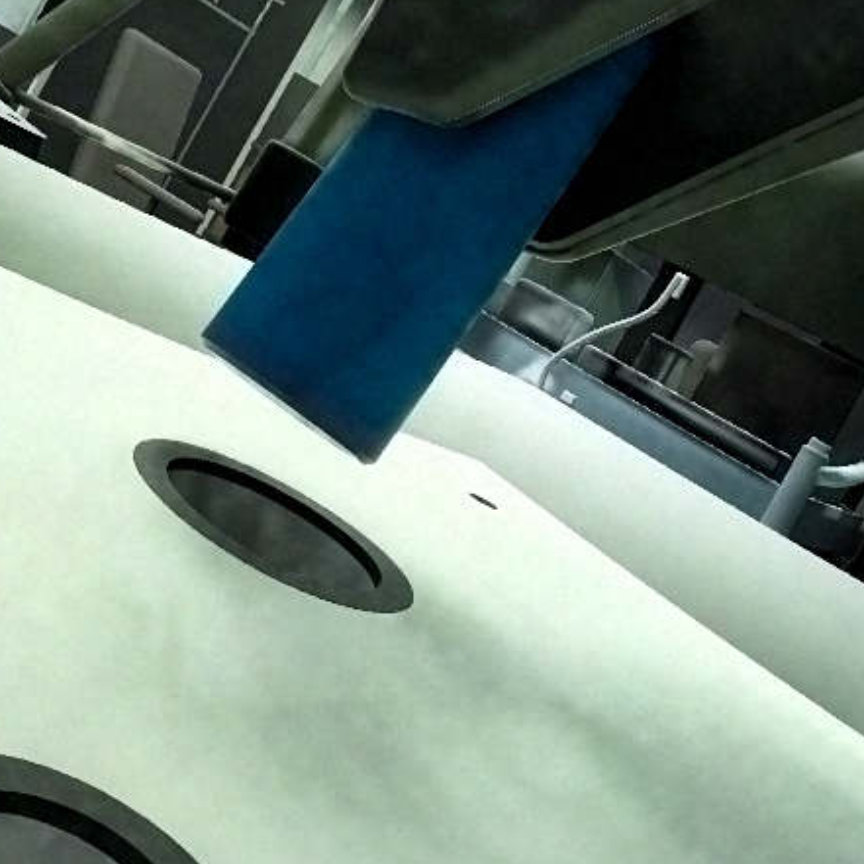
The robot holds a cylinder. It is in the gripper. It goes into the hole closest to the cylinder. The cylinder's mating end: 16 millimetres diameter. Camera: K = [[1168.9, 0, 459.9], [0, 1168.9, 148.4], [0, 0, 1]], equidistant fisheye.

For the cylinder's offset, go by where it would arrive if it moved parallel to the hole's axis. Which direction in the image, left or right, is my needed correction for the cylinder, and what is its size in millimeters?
Right, 4 mm
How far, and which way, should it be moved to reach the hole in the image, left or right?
4 mm right
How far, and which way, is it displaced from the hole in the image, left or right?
4 mm left
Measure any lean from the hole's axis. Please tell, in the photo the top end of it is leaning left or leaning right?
right
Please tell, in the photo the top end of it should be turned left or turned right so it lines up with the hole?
left
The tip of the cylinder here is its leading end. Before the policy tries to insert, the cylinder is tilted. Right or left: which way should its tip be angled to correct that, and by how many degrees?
Right, 7 degrees
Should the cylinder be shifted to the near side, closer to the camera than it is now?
Yes
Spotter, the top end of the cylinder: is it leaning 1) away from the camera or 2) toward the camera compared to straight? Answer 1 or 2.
1
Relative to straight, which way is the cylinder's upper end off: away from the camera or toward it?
Its upper end is off away from the camera.
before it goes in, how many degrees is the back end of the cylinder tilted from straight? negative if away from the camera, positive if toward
-13°
